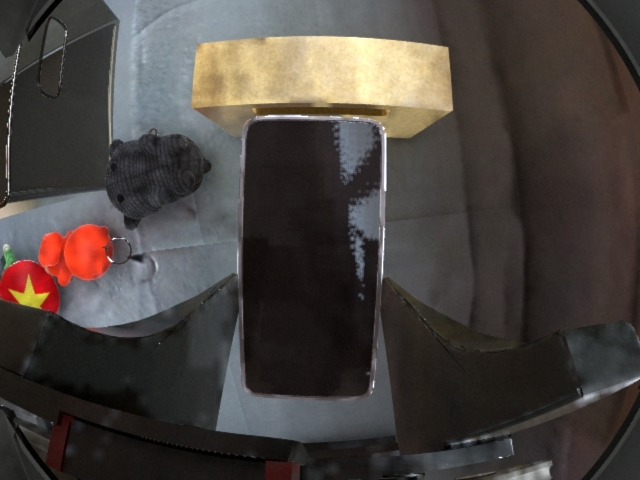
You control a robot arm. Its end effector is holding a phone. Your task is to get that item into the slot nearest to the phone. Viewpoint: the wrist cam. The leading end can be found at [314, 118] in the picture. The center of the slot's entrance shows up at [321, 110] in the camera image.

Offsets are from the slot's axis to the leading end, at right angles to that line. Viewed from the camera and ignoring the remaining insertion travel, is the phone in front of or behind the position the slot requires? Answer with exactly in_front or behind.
in_front

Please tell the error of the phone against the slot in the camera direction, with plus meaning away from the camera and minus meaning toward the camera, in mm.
-13.8 mm

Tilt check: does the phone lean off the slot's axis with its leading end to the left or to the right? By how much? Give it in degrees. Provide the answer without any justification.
right, 1 deg

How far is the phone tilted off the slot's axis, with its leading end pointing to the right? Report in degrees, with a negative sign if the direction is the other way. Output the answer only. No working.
1

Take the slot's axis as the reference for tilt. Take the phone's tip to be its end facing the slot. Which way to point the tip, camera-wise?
Toward the camera.
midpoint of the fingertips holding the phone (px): [309, 273]
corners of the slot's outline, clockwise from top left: [251, 108], [391, 109], [385, 116], [256, 115]
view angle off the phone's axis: 72 deg
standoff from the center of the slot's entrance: 7.7 mm
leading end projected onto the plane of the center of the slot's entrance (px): [314, 103]
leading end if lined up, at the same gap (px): [320, 124]
